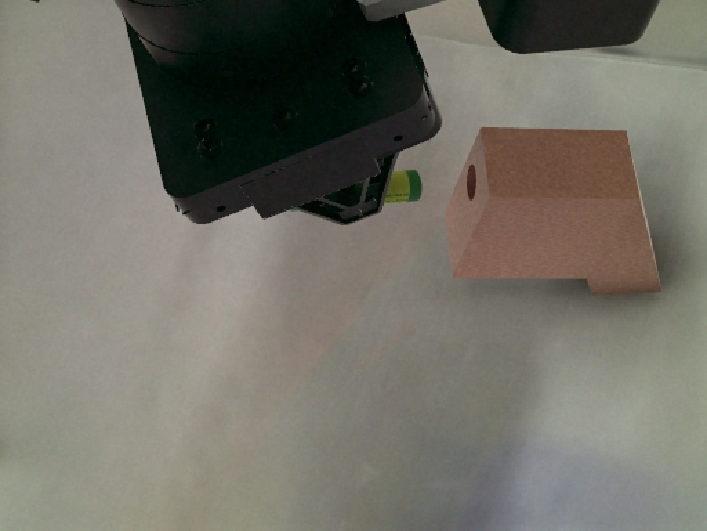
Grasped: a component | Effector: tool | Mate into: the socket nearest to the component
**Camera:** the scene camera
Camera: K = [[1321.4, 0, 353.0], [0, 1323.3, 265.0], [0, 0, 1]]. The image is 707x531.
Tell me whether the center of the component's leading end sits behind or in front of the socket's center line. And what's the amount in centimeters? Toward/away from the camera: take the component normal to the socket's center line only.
0.77 cm behind
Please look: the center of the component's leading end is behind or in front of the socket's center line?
Behind
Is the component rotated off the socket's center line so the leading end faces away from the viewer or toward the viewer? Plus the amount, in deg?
10 deg away
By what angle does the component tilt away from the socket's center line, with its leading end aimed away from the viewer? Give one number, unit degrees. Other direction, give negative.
10
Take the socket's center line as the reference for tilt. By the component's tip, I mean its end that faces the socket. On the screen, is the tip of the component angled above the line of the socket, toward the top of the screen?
Yes
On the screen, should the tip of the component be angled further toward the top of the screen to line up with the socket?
No
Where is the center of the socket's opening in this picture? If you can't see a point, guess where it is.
x=471, y=182
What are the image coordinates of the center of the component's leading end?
x=419, y=185
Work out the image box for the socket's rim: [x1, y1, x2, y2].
[466, 164, 476, 200]
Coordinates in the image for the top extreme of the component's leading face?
x=418, y=169
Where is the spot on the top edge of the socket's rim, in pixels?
x=471, y=163
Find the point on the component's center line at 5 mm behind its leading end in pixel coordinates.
x=404, y=186
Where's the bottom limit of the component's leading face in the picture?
x=420, y=201
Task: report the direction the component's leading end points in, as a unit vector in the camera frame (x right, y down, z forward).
[0.94, -0.09, 0.33]
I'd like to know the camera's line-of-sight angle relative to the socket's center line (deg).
75
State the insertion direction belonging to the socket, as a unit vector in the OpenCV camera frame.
[0.99, 0.01, 0.17]
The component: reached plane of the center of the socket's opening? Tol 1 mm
No
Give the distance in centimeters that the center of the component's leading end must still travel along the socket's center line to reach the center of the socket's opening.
1.50 cm
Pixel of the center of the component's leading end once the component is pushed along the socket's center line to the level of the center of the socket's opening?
x=465, y=186
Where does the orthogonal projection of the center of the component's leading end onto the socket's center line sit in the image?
x=424, y=181
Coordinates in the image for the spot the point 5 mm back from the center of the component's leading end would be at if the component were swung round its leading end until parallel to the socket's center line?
x=404, y=184
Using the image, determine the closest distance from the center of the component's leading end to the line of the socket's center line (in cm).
0.78
